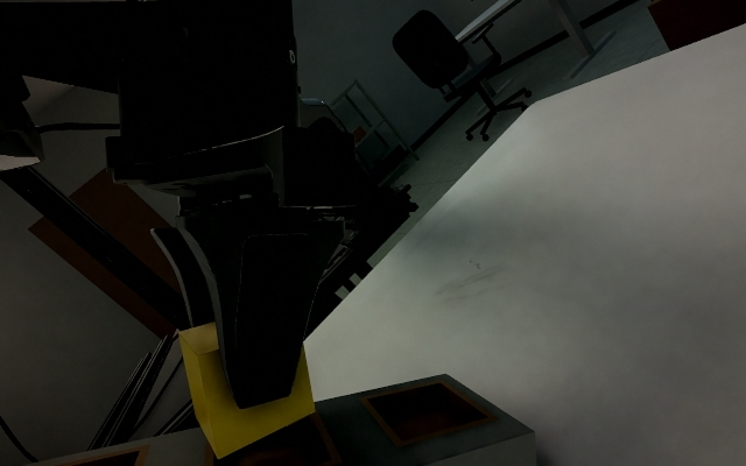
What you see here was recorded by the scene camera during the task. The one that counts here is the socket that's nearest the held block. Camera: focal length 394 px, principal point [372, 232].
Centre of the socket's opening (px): [269, 445]
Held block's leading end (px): [253, 414]
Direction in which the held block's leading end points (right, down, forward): [0.14, 0.98, 0.11]
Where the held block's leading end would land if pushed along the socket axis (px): [255, 444]
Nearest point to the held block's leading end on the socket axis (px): [267, 415]

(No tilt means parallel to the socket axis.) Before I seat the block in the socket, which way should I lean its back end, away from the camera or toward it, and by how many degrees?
Away from the camera, by 3 degrees.

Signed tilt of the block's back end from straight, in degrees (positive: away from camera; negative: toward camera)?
-3°

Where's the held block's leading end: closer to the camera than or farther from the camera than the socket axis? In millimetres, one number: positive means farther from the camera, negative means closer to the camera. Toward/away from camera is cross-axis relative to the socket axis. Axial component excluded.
3.4

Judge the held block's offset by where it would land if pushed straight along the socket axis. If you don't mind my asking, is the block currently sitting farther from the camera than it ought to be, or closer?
farther

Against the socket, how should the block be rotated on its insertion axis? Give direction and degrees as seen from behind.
Clockwise 14°

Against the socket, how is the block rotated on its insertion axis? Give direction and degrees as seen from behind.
Anticlockwise 14°

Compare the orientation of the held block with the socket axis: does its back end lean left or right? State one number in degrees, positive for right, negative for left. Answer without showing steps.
-6

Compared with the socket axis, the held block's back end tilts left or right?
Left

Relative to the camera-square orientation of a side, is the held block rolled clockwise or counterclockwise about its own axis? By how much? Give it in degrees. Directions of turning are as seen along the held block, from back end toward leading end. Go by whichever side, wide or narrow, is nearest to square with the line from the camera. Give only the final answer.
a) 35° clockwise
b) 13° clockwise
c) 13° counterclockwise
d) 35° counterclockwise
c
